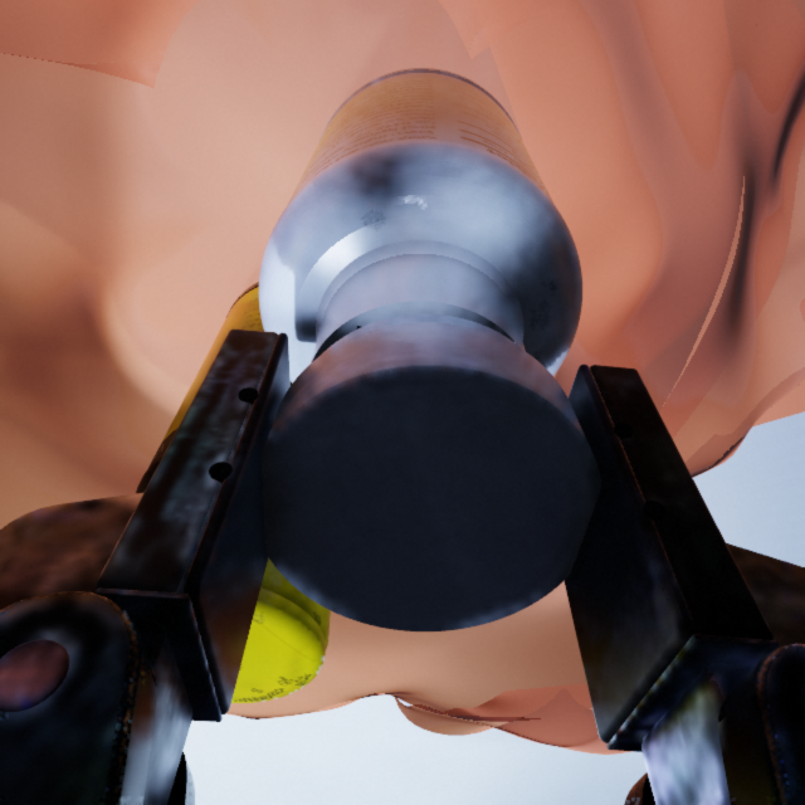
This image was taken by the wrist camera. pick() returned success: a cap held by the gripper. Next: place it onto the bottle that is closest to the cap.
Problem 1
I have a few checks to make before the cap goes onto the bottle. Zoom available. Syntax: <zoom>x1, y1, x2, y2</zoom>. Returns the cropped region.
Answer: <zoom>230, 200, 680, 650</zoom>
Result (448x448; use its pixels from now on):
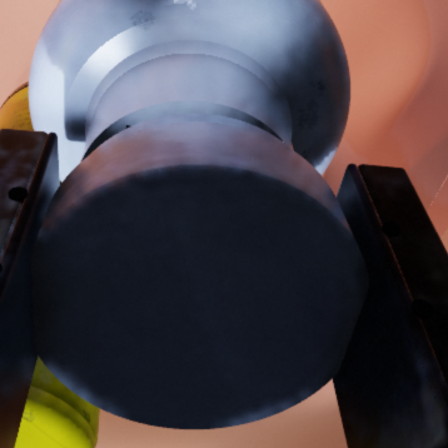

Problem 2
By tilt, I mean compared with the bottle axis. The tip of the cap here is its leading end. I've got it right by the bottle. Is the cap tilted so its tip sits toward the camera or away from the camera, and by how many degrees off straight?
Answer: Tip away from the camera, 7.5°

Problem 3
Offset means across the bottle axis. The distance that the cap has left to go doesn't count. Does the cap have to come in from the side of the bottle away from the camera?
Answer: Yes

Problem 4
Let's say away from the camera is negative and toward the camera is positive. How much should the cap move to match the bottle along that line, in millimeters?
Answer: +2.2 mm

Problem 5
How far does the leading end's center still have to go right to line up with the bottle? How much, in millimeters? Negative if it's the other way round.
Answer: -0.6

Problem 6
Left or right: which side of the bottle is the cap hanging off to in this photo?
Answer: right
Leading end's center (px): (192, 236)
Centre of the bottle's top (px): (187, 200)
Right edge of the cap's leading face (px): (324, 236)
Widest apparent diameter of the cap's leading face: 266 px
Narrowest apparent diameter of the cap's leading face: 219 px
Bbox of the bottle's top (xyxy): [75, 99, 302, 278]
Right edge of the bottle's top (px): (301, 200)
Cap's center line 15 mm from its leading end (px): (194, 311)
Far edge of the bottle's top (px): (187, 278)
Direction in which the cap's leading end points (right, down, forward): [0.01, -0.52, 0.85]
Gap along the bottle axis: 5.3 mm
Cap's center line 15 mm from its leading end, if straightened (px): (192, 322)
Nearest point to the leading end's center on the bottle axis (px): (187, 224)
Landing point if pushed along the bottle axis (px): (191, 212)
